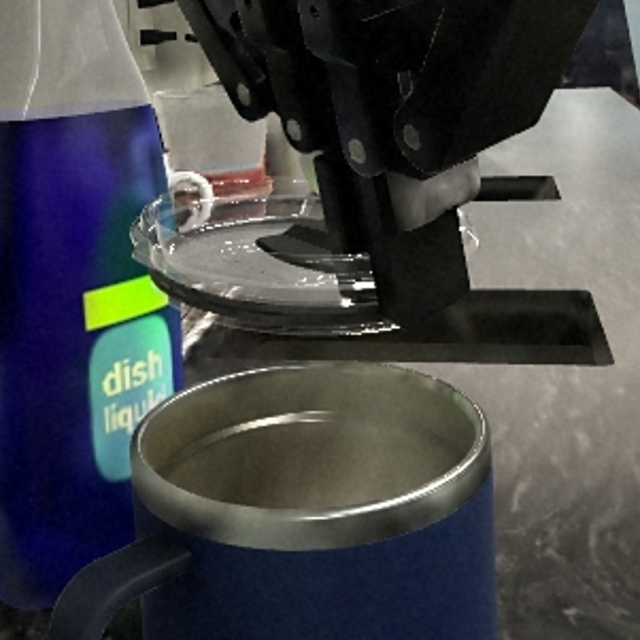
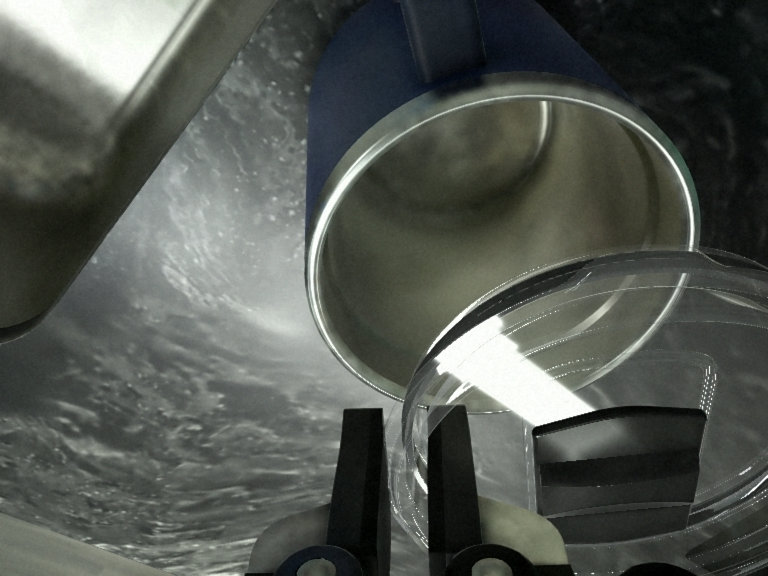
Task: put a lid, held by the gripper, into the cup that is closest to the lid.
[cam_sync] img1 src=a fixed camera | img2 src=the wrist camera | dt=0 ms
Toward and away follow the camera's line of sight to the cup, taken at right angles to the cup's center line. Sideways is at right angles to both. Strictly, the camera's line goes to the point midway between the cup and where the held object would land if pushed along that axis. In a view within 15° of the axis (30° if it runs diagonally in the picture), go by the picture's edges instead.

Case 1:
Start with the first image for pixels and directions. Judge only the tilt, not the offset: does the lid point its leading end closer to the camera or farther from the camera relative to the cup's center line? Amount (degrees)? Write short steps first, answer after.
If it were straight, the lid would be seen about 74° from end-on
It's seen about 72° from end-on
Its tail end leans 74 - 72 = 2° closer to the camera, so its leading end points farther from the camera
=> 2° farther
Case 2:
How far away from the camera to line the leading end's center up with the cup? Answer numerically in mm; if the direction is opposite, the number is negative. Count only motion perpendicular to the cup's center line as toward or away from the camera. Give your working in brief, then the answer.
The first image: leading end at (303, 280), cup at (309, 423)
The second image: leading end at (607, 406), cup at (503, 279)
Let g be the gap along the axis, d the offset away from the first image's camera, and s the offset to the right in the first image
s ≈ 0.7 mm
In the first image it looks 36.4 mm out along the axis: 0.91 g + 0.41 d = 36.4
In the second image it looks 10.4 mm across the axis (right is positive): 0.63 d - 0.78 s = 10.4
Solving: g = 32.2 mm, d = 17.4 mm
=> -17.4
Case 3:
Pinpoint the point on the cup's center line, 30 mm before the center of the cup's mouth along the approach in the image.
(302, 307)
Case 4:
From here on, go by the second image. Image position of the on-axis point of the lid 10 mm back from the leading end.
(620, 447)
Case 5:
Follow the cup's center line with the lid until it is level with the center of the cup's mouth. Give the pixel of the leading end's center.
(561, 307)
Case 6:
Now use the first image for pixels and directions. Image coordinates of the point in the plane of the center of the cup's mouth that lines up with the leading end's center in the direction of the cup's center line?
(310, 395)
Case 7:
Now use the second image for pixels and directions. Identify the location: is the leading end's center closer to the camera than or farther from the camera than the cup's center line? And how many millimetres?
14.4 mm farther
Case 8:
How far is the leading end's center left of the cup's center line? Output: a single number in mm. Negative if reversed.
-9.7
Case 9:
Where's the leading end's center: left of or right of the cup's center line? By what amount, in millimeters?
9.7 mm right
